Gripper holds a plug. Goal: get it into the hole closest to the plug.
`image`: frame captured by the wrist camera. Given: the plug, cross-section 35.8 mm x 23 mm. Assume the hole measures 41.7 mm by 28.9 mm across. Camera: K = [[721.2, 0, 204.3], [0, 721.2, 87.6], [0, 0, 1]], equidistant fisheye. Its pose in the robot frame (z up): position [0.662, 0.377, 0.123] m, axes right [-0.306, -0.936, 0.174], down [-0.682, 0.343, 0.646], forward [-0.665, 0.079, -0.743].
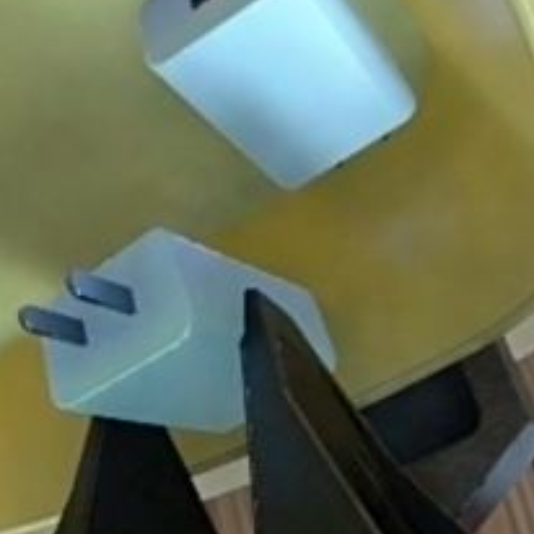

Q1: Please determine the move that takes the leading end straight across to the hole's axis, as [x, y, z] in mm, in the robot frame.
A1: [3.9, -12.4, 9.2]

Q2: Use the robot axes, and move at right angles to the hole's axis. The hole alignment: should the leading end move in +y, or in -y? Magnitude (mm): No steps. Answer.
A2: 12.4 mm -y

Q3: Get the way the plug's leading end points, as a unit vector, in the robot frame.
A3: [-0.92, -0.39, -0.11]

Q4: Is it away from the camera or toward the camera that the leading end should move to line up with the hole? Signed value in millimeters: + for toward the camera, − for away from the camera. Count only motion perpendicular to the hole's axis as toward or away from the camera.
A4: +15.4

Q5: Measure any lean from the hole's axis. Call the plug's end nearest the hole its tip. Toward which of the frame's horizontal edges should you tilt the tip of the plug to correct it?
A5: Toward the bottom edge

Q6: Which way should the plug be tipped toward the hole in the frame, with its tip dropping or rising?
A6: dropping

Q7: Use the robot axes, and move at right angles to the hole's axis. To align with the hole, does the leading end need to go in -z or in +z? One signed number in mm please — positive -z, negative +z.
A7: -9.2

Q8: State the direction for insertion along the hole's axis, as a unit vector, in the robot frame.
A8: [-0.95, -0.30, 0.00]

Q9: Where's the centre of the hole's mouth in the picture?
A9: (396, 414)

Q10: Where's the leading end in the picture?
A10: (260, 361)

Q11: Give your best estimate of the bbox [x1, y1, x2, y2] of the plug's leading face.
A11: [189, 280, 343, 438]

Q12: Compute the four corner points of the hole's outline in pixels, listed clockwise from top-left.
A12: (315, 399), (448, 332), (487, 427), (342, 492)

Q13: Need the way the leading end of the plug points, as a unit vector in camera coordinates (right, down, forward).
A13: [0.62, 0.42, 0.66]

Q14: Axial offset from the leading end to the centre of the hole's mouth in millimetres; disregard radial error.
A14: 44.9 mm

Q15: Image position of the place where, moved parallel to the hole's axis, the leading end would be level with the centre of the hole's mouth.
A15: (344, 404)

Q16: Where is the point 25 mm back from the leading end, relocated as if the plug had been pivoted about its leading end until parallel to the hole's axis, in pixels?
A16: (195, 327)
